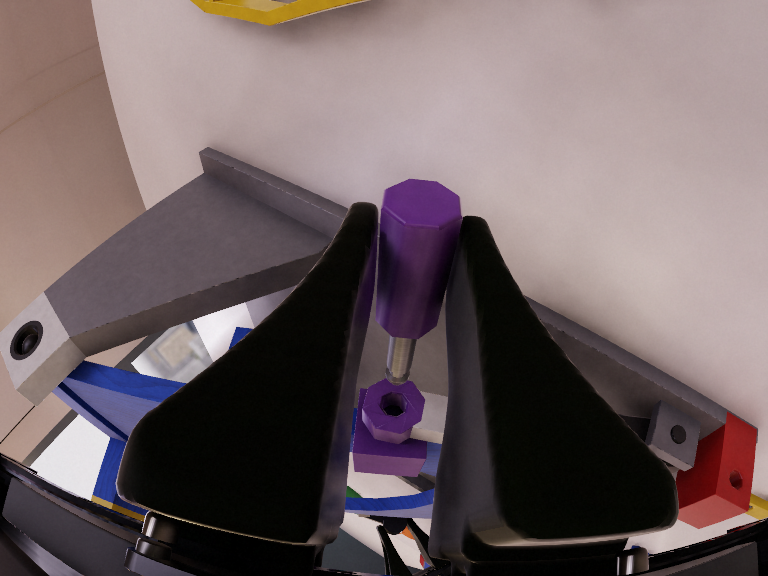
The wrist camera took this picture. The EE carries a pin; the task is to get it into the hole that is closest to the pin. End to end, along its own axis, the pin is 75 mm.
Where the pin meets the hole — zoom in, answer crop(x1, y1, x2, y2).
crop(350, 320, 460, 430)
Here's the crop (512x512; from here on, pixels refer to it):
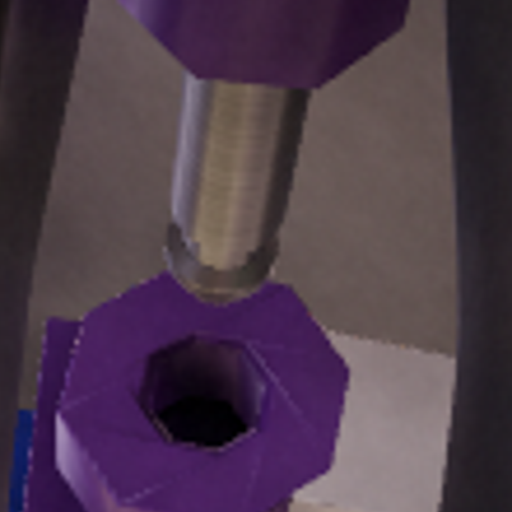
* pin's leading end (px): [216, 281]
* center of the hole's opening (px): [206, 393]
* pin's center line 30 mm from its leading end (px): [251, 52]
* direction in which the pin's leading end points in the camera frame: [-0.04, 0.65, 0.76]
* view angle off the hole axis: 25°
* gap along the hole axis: 11.8 mm
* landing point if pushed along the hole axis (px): [207, 351]
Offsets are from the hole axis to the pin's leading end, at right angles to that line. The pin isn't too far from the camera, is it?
Yes, it is.
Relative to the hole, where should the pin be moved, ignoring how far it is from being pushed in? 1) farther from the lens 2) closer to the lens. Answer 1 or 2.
2
